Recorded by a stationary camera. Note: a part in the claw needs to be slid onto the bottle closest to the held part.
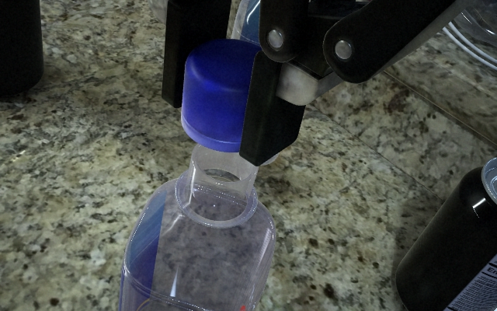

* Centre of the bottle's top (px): (225, 160)
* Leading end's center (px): (227, 121)
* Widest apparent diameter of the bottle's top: 69 px
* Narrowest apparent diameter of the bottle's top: 48 px
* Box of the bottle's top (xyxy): [191, 136, 259, 186]
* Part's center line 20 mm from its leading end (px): (234, 70)
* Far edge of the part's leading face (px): (234, 94)
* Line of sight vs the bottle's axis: 45 degrees
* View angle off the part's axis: 51 degrees
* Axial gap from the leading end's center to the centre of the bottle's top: 23.6 mm
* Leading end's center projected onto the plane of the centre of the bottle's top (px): (215, 170)

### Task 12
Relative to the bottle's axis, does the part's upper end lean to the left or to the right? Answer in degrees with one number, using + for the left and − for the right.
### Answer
+5

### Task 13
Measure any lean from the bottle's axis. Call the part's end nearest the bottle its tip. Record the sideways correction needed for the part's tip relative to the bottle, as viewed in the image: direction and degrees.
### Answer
Left, 5°

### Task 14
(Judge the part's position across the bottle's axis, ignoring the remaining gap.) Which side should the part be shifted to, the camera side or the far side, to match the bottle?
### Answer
The far side, 6.3 mm.

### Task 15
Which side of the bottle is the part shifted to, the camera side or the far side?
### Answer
The camera side, 6.3 mm.

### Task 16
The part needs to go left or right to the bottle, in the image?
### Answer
Right

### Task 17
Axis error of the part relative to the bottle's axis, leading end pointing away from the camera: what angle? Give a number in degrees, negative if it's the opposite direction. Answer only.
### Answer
-1
